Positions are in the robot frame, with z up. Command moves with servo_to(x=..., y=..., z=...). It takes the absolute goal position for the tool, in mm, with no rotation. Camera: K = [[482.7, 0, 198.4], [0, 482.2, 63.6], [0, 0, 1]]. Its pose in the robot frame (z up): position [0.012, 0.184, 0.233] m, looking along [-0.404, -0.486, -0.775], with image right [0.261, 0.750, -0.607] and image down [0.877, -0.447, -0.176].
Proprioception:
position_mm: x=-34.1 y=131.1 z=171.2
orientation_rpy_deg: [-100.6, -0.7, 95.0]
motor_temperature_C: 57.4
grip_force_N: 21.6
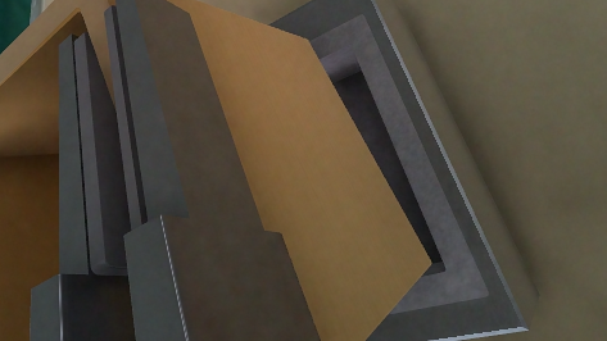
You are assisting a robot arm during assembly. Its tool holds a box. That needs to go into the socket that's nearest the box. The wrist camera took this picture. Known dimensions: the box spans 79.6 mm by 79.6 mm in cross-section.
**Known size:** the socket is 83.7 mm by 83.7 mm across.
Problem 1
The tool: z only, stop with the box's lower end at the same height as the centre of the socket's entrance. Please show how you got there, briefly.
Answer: Now at x=-34.1 y=131.1 z=171.2
Move by x=0.0 y=0.0 z=-22.0
x: -34.1 + 0.0 = -34.1
y: 131.1 + 0.0 = 131.1
z: 171.2 - 22.0 = 149.2
So: servo_to(x=-34.1, y=131.1, z=149.2)
